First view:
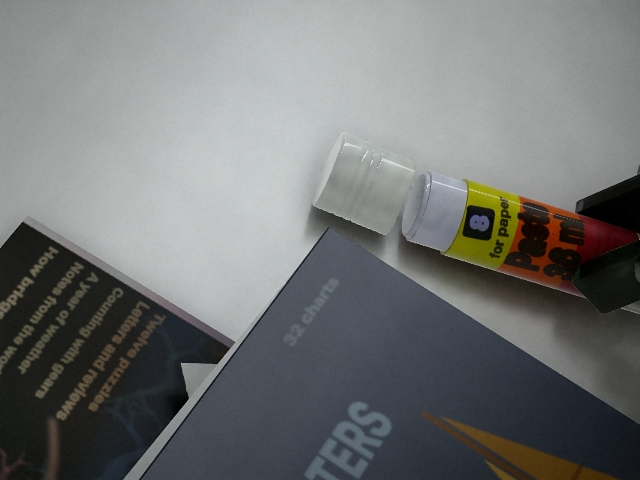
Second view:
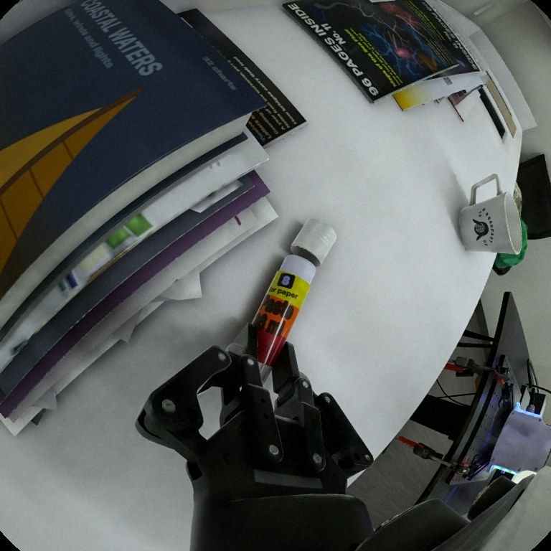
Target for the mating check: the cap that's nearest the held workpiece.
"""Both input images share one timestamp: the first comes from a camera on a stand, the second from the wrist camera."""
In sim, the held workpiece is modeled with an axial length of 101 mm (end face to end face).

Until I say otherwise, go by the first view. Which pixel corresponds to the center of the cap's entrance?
[399, 198]

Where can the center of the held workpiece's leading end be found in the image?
[413, 204]

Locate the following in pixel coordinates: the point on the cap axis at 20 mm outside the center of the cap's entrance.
[449, 219]

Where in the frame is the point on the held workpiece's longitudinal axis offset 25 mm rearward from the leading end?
[476, 223]

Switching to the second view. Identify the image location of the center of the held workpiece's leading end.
[301, 262]

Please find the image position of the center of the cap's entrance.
[304, 256]

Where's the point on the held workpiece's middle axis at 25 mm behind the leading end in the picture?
[288, 289]

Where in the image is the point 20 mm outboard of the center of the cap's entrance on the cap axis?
[292, 276]

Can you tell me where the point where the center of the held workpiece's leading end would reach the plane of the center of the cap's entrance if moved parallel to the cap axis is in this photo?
[305, 256]

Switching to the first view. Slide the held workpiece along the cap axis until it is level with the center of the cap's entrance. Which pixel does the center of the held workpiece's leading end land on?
[399, 198]

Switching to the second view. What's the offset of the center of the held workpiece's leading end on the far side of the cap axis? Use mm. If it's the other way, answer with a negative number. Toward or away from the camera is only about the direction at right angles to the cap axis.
0.4

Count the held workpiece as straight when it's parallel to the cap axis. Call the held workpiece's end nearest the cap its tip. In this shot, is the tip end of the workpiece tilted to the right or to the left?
It's tilted to the left.

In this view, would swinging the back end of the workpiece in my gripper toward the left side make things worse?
No

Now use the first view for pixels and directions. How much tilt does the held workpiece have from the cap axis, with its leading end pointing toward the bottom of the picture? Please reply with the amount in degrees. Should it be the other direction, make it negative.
5
